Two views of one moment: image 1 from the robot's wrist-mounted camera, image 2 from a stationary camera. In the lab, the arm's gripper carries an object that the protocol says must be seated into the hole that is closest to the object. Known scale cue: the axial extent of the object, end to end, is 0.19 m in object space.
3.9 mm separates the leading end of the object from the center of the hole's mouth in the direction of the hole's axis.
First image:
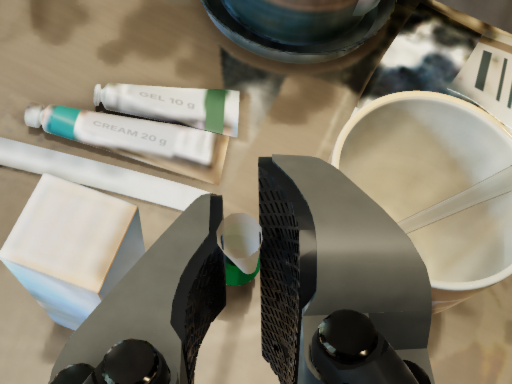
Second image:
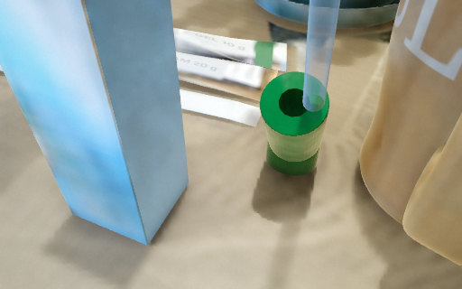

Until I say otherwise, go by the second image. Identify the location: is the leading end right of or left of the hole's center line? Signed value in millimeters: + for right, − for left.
+7

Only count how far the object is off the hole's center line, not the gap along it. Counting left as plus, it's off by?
-7 mm

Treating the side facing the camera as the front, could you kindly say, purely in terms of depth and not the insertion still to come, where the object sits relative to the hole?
In front of it

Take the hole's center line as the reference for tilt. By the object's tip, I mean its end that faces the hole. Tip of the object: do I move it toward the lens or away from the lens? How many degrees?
Away from the lens, 14°

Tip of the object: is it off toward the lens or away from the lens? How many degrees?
Toward the lens, 14°
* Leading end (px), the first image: (248,266)
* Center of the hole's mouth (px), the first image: (234,260)
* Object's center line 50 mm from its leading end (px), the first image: (247,262)
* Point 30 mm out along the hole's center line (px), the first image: (230,274)
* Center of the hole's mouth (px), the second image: (294,102)
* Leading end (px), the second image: (313,102)
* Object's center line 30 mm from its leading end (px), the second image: (320,43)
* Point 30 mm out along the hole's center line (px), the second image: (293,65)
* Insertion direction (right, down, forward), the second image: [0.17, 0.27, 0.95]
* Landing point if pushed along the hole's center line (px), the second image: (313,106)
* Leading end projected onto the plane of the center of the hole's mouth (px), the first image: (248,264)
